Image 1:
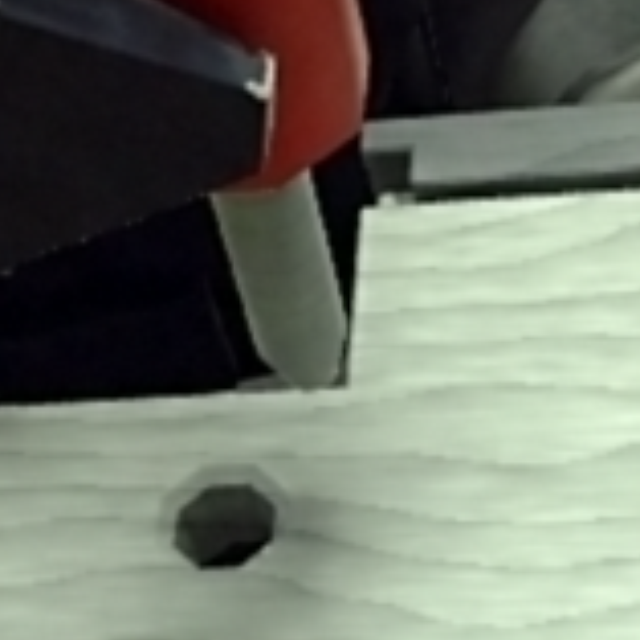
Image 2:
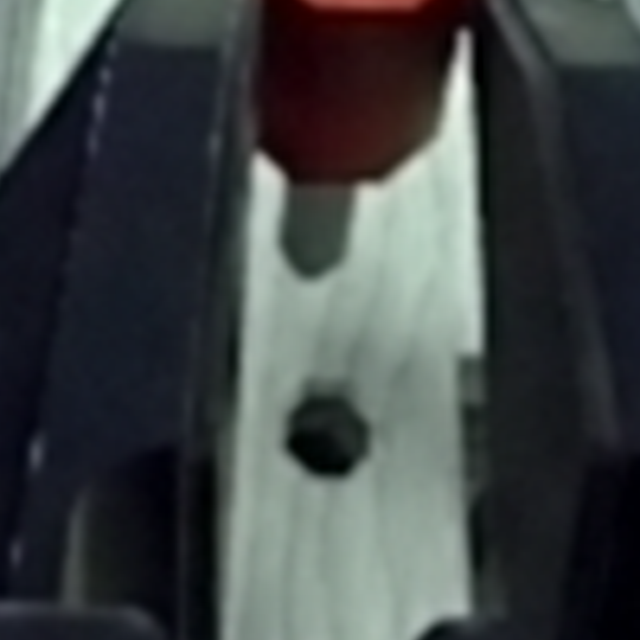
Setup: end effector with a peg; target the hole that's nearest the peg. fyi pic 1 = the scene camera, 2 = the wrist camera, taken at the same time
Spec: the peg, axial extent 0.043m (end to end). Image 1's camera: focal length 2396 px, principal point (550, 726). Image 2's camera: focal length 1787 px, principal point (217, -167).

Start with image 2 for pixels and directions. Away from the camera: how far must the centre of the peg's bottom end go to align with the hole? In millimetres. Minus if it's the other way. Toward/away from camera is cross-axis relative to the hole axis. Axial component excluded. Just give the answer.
-7.4
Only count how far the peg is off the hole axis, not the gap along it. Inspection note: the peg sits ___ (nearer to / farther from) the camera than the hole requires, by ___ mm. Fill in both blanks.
Farther from, 7.4 mm
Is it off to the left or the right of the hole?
left
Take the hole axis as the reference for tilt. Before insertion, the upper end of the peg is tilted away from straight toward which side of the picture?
Left
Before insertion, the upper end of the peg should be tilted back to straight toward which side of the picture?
Right
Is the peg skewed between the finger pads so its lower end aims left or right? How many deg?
left, 3 degrees
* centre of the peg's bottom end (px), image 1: (312, 377)
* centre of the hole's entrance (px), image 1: (221, 517)
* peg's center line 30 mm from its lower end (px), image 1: (212, 8)
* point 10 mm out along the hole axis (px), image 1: (185, 429)
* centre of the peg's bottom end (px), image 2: (309, 267)
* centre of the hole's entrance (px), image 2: (329, 430)
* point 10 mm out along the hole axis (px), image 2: (347, 373)
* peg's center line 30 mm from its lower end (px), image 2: (341, 39)
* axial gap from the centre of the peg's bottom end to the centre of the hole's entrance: 10.7 mm
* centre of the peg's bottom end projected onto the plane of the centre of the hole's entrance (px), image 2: (292, 331)
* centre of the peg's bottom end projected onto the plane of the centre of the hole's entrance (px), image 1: (344, 474)
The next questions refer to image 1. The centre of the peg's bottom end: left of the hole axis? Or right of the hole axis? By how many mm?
right, 9.1 mm
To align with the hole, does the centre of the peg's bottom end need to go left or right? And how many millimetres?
left, 9.1 mm
